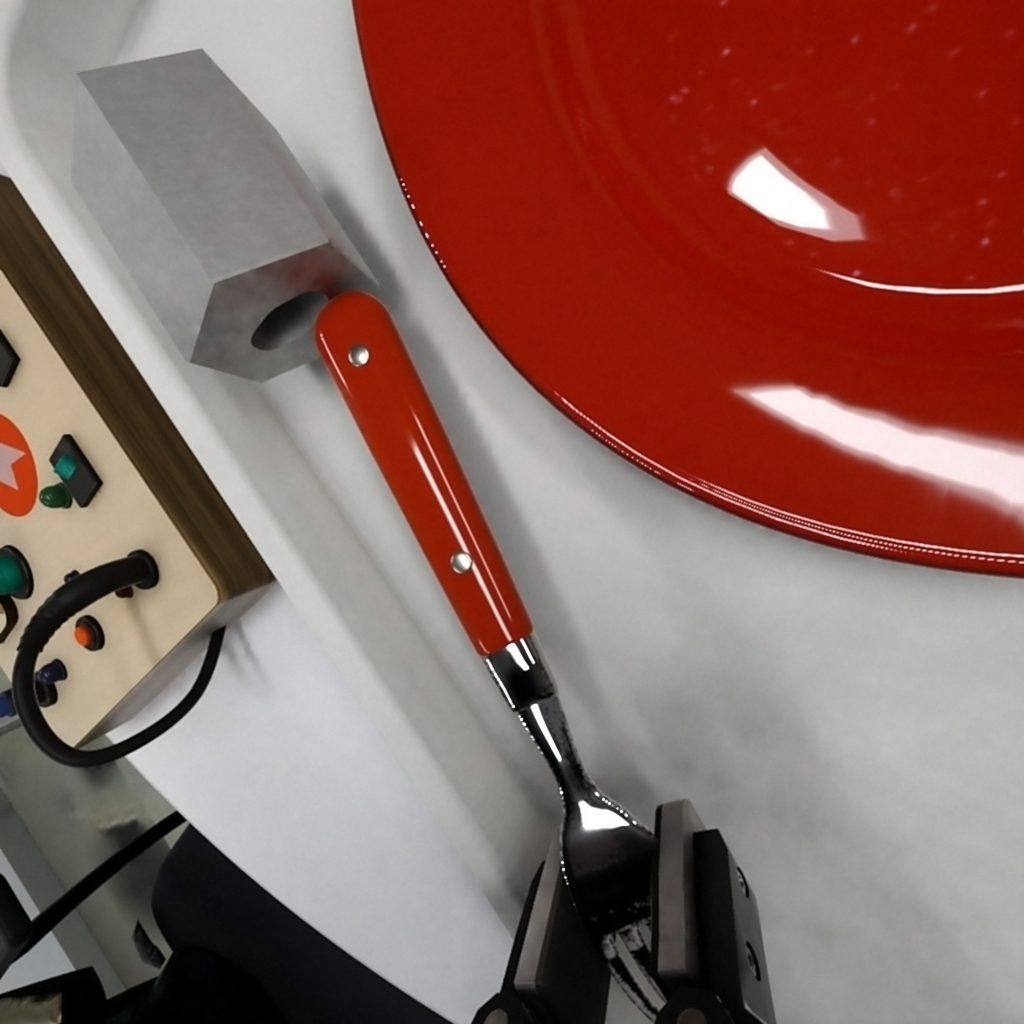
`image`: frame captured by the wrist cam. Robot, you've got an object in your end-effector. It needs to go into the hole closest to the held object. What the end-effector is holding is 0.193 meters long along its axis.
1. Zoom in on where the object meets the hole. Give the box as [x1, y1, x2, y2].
[220, 160, 630, 570]
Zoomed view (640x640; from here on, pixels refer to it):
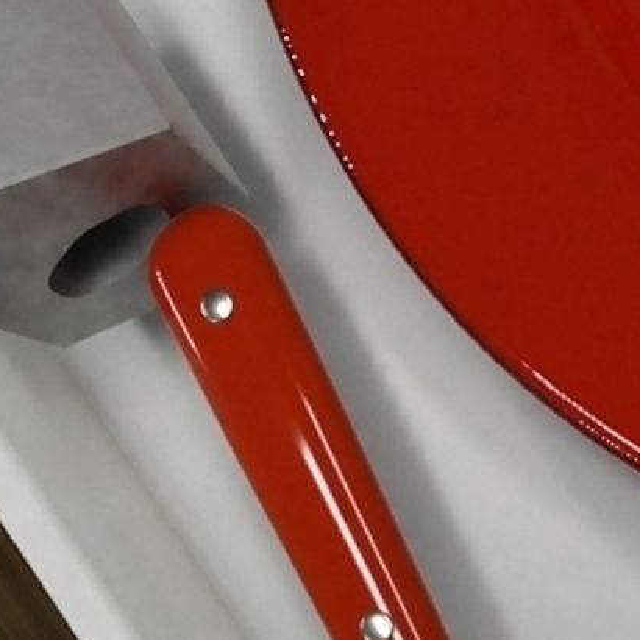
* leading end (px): (184, 216)
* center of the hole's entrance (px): (110, 252)
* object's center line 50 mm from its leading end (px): (331, 518)
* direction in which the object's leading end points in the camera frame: [-0.44, -0.90, 0.05]
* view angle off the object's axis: 59°
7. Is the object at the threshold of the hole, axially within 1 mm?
yes
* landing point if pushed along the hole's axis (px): (183, 214)
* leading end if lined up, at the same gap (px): (111, 254)
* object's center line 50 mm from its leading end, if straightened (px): (370, 497)
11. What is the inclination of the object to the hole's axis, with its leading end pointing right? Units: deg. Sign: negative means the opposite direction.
7
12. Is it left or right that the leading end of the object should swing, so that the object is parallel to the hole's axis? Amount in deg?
left, 7°
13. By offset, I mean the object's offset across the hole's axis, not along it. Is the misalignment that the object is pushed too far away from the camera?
Yes
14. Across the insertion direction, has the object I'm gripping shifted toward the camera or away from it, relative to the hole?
It has shifted away from the camera.
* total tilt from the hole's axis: 7°
